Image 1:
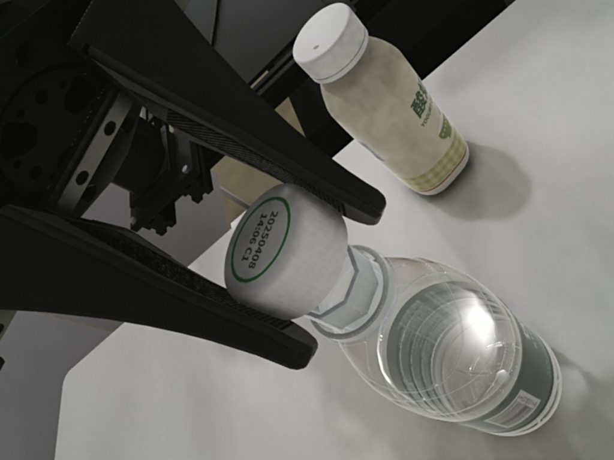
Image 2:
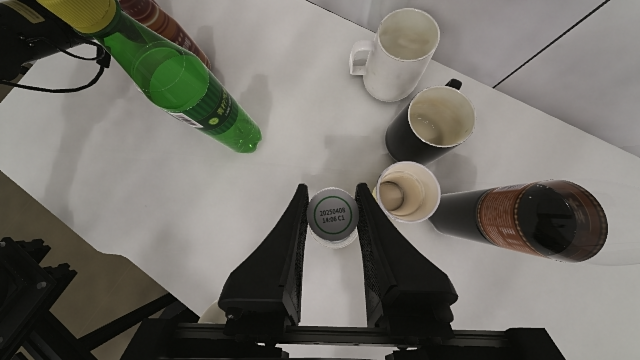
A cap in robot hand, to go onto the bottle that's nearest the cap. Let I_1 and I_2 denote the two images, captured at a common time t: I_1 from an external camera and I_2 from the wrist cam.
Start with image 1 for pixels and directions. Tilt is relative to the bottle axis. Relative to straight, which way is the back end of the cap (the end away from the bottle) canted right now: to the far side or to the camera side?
Far side
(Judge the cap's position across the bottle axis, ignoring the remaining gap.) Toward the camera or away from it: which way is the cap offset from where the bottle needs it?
Toward
